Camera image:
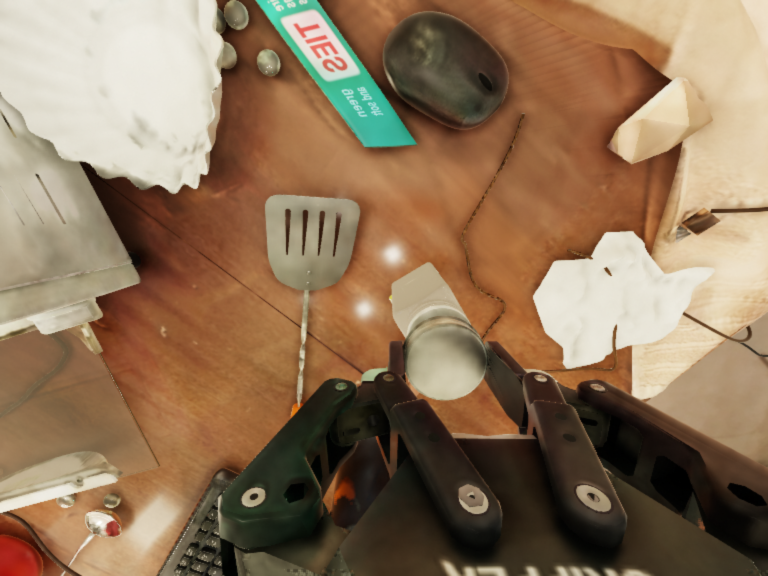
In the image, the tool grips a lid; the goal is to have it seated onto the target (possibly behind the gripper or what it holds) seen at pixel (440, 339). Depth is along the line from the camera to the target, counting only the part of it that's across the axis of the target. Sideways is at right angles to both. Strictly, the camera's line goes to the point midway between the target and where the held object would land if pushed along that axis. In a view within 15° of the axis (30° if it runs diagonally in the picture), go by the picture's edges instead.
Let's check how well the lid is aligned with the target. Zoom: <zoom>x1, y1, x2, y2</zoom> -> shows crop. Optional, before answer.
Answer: <zoom>350, 270, 490, 410</zoom>
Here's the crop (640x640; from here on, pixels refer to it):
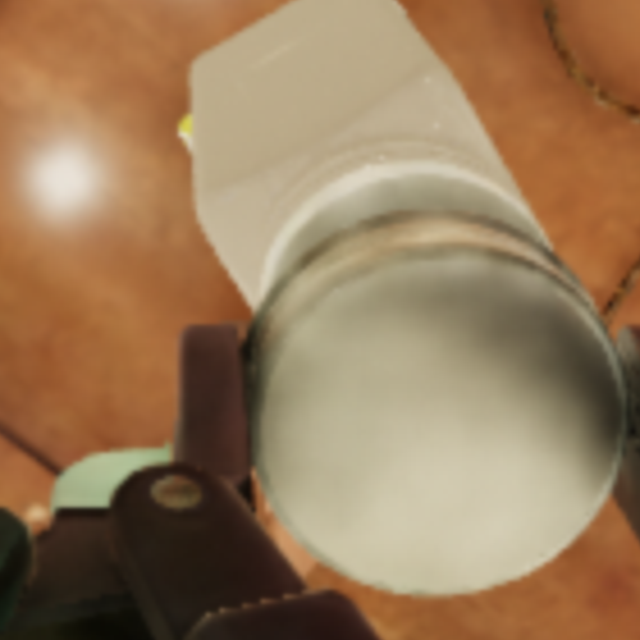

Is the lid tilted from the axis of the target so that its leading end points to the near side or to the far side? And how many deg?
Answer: 2 deg to the far side

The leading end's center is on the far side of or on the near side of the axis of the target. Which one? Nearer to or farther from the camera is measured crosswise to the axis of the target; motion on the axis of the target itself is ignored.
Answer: far side

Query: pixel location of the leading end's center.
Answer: [422, 384]

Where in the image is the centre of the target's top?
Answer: [413, 317]

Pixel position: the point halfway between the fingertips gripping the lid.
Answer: [414, 389]

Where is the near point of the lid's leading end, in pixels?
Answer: [354, 220]

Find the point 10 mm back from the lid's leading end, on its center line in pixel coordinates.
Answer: [438, 424]

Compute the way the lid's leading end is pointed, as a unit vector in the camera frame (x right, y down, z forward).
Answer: [0.01, -0.22, 0.98]

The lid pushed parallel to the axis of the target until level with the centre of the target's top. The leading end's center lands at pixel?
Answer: [403, 337]
